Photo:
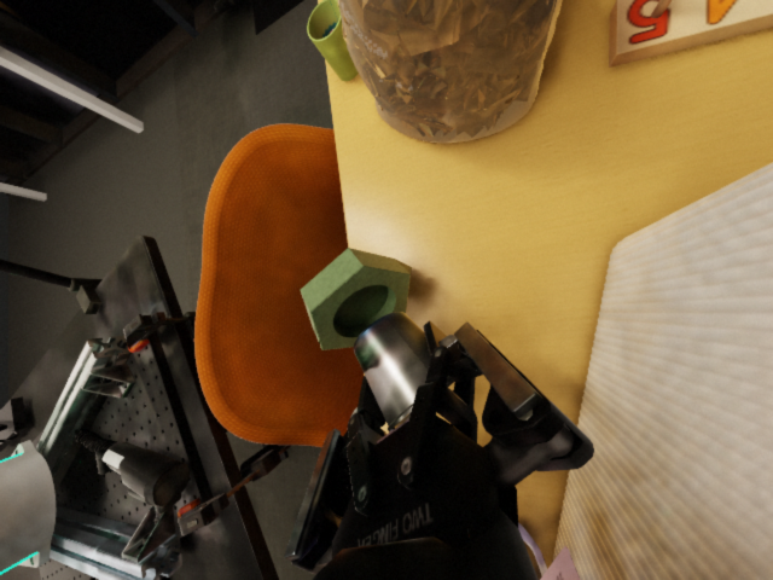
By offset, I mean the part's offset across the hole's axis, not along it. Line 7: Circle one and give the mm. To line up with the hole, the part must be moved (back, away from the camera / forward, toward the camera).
Forward, toward the camera, 18.7 mm
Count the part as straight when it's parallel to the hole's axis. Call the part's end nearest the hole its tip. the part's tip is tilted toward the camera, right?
yes
